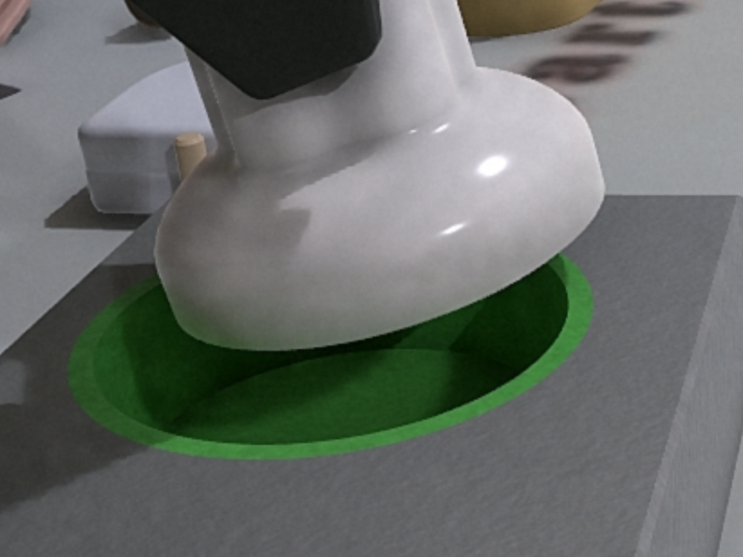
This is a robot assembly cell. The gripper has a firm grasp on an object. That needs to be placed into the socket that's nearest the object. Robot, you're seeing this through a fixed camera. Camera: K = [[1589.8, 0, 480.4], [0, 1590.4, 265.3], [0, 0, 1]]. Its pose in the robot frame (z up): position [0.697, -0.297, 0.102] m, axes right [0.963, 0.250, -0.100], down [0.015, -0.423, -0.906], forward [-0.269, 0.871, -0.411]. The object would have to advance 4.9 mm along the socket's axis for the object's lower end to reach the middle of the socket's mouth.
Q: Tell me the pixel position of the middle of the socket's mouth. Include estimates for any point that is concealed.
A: [331, 320]
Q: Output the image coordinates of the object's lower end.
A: [389, 242]
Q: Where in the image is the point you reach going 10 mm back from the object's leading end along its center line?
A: [363, 161]
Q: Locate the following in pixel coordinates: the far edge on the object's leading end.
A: [376, 173]
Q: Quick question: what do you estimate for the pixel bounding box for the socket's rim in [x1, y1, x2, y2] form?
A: [93, 225, 567, 444]
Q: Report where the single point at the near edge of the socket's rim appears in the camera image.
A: [343, 438]
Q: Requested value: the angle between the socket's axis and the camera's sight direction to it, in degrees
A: 64
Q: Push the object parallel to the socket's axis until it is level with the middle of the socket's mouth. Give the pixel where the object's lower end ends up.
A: [394, 282]
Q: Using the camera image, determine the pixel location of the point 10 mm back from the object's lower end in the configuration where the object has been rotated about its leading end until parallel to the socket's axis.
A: [377, 159]
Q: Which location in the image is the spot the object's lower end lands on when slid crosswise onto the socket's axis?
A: [325, 279]
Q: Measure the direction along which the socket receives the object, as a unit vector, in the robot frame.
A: [0.00, 0.00, -1.00]
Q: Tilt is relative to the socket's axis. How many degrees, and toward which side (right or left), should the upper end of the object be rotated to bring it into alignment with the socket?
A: 9° to the right
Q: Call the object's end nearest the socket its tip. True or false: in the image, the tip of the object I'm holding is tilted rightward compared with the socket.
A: True
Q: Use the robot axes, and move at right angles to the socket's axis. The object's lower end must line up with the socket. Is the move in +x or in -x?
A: -x
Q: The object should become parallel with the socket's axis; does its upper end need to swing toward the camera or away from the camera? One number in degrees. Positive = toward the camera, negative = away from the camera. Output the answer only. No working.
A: 2
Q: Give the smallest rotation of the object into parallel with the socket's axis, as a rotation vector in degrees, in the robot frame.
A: [-1, 10, 0]
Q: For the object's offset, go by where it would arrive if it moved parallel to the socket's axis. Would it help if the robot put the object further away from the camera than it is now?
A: No
